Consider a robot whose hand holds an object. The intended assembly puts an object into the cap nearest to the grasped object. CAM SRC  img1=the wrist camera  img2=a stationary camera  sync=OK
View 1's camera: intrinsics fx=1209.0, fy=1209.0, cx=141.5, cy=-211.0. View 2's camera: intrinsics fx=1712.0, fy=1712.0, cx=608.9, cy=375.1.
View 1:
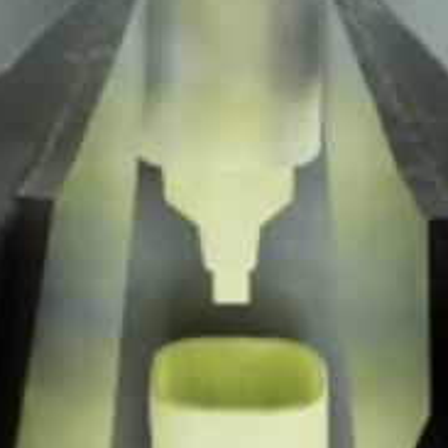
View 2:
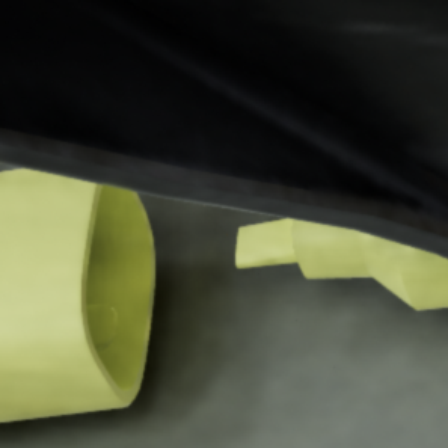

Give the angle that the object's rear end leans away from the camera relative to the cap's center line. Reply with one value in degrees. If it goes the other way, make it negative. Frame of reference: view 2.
-1
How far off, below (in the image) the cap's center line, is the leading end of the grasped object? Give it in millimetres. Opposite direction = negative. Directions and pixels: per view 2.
-1.5
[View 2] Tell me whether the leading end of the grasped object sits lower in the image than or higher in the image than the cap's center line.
Higher
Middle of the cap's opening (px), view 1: (237, 373)
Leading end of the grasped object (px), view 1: (231, 300)
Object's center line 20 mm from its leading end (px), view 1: (227, 161)
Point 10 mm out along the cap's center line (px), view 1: (235, 305)
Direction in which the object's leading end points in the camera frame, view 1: [0.04, 0.98, 0.20]
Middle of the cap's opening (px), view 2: (120, 279)
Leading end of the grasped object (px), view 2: (238, 247)
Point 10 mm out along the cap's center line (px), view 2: (225, 265)
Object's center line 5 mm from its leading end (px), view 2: (291, 240)
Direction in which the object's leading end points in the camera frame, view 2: [-0.99, 0.13, 0.10]
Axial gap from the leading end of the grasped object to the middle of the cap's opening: 11.8 mm
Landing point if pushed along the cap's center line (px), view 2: (114, 264)
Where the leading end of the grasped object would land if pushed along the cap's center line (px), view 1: (233, 381)
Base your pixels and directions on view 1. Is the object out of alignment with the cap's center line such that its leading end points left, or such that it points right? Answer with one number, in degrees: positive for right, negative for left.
-1
